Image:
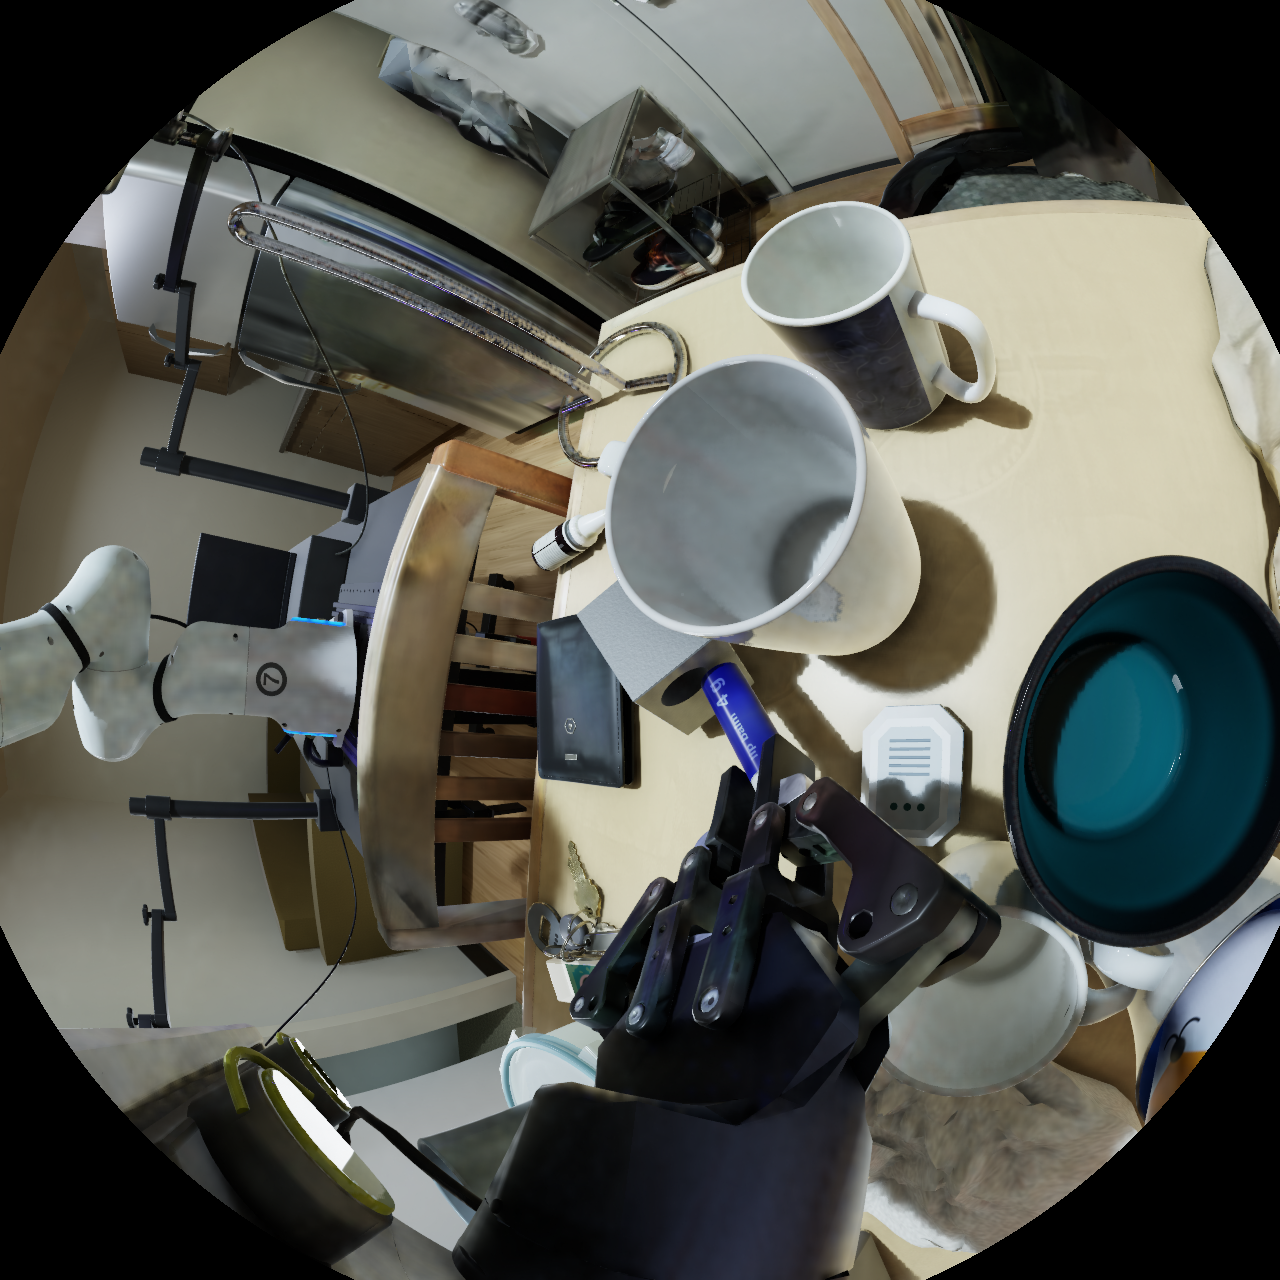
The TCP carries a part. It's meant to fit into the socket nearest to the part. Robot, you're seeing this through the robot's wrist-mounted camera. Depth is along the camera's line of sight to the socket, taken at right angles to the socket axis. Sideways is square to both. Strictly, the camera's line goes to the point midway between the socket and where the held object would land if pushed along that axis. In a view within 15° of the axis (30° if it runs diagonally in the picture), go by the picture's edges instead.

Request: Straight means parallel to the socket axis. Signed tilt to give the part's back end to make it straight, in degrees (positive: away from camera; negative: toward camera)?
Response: +12°

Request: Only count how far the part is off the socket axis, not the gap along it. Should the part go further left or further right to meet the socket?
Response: left

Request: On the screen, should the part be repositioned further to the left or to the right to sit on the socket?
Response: It should be repositioned further to the left.

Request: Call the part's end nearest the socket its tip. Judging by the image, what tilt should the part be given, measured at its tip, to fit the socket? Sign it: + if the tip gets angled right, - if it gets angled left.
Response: -8°
